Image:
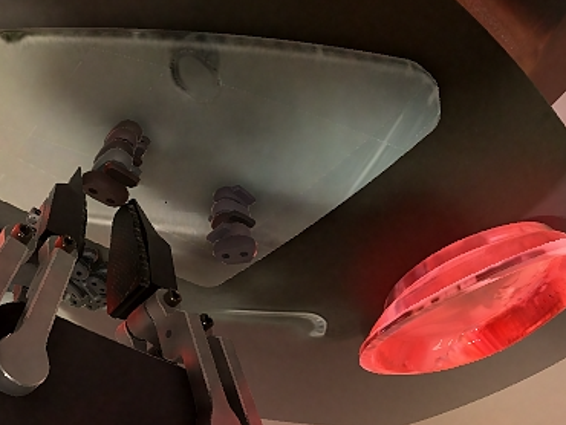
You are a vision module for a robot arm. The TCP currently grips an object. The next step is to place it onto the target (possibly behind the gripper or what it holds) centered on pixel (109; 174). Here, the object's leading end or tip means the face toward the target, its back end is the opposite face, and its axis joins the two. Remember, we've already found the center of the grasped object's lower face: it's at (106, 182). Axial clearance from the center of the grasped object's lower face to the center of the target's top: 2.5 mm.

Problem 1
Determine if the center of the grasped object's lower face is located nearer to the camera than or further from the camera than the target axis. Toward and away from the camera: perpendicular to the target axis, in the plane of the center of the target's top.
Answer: further
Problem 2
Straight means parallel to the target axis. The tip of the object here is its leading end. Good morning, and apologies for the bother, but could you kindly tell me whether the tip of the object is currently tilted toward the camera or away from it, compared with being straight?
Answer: Toward
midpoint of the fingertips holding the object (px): (103, 186)
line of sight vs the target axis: 48°
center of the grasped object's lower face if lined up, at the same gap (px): (108, 178)
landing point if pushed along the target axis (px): (108, 177)
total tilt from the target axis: 13°
